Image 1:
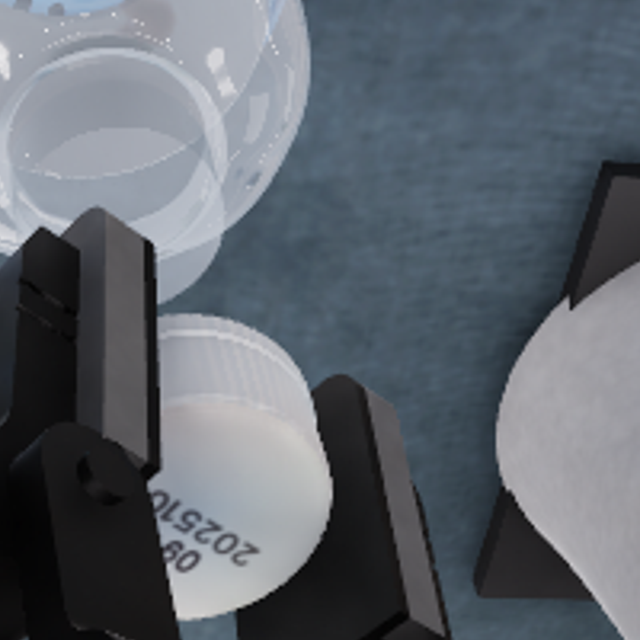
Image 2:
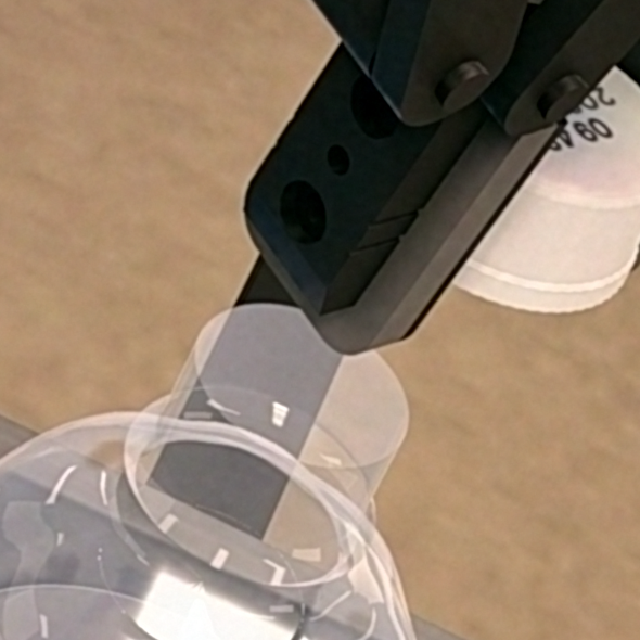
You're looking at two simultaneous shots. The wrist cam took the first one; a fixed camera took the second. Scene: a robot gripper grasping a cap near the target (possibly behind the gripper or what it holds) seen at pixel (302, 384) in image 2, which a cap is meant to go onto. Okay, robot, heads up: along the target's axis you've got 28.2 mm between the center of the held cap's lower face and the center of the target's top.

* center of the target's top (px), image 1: (120, 223)
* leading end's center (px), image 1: (174, 433)
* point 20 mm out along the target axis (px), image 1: (135, 313)
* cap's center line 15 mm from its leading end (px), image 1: (195, 518)
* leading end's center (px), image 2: (495, 214)
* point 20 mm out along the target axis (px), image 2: (370, 251)
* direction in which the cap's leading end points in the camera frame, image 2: [-0.37, 0.69, 0.62]
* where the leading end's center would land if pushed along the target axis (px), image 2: (395, 400)
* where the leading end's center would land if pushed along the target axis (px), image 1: (149, 296)
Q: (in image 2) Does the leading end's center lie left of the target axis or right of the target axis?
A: right
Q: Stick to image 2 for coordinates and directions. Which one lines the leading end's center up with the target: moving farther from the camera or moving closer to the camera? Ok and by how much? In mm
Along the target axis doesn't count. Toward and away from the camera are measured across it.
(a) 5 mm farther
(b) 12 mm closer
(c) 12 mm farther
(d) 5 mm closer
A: d
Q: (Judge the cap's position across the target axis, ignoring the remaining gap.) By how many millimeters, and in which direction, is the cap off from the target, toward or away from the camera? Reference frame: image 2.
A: 5 mm away from the camera
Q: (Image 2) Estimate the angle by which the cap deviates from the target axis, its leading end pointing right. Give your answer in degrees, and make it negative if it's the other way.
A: 1.2
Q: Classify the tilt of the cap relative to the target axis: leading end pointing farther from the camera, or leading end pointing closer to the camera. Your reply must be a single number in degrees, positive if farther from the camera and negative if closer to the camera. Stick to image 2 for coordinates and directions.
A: -1.4
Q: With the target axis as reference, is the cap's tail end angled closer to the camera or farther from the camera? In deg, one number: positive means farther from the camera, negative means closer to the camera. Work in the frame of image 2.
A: 1.4
